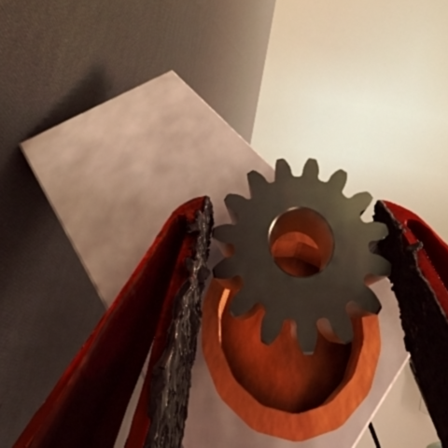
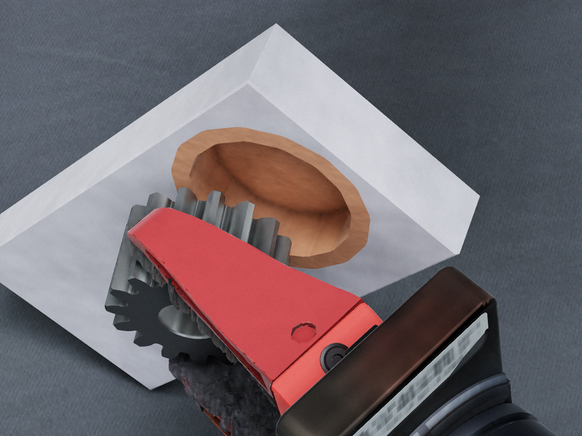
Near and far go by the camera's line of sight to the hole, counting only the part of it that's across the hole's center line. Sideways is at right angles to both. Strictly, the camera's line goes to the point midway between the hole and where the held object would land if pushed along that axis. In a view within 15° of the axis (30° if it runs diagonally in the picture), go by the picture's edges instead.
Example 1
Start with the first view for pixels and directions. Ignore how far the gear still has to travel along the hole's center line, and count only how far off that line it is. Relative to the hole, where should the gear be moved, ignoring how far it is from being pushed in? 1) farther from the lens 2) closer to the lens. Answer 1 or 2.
2
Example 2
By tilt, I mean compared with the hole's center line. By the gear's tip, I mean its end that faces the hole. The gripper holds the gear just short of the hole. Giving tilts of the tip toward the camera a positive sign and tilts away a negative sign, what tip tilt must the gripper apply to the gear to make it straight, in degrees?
+10°
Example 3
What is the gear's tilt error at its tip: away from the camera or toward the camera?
The tip is off by 10° away from the camera.
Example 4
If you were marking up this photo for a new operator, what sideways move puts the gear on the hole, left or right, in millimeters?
Right, 5 mm
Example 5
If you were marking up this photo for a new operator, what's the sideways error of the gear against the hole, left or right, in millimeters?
Left, 5 mm
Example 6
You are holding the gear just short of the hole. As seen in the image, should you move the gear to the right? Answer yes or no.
Yes
